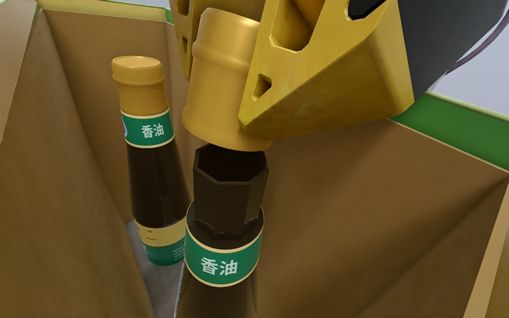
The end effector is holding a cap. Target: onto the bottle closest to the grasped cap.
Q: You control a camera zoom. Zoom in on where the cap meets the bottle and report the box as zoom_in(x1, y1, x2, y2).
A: zoom_in(130, 0, 380, 250)
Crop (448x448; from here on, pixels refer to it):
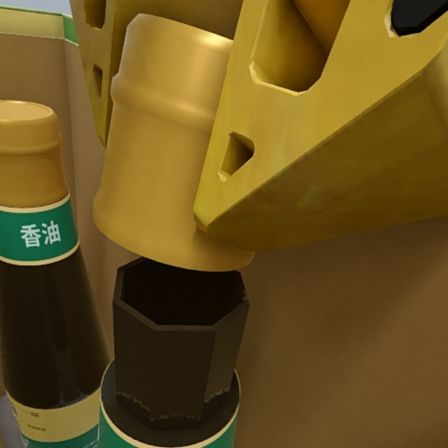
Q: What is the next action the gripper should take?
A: Swing the cap's top 10° to the left and 9° toward the viewer, pivoting on its lower end. Move the cap 2.1 mm to the right and 8.4 mm toward the viewer. Then push it straight on.
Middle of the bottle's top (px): x=182, y=285
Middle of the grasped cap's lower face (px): x=176, y=231
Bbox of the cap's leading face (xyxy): [92, 199, 253, 271]
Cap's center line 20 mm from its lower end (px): x=203, y=133
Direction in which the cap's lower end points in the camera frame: [-0.30, 0.85, 0.44]
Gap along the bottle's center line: 7.7 mm
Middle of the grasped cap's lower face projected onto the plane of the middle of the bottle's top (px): x=174, y=261
